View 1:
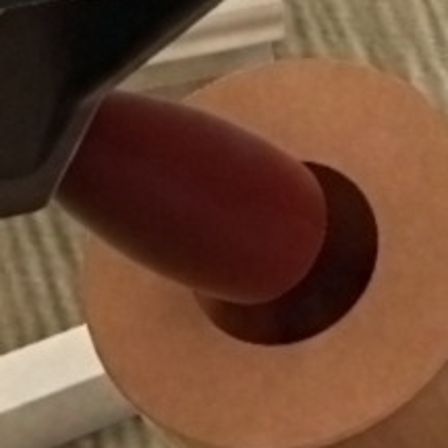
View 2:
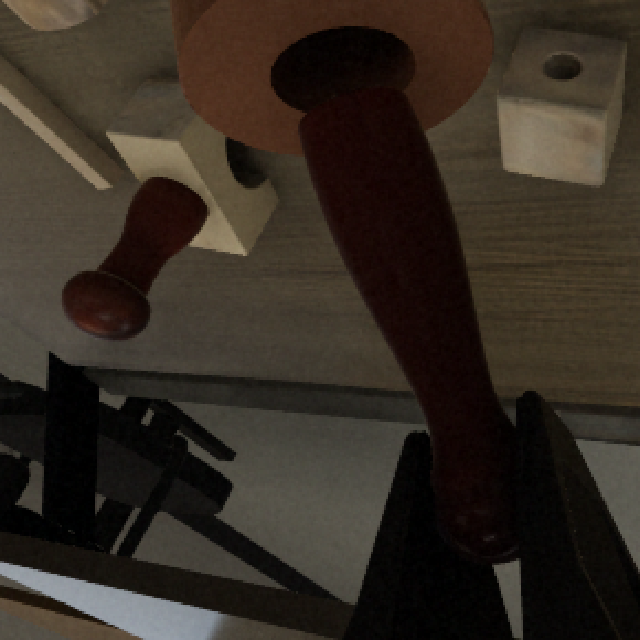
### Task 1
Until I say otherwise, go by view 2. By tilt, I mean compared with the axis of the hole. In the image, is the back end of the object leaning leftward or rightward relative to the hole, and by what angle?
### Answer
Rightward, 8°

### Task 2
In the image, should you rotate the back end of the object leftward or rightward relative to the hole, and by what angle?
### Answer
Leftward, 8°

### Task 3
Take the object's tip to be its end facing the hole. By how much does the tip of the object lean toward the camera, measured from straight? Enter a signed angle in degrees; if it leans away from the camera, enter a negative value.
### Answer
13°
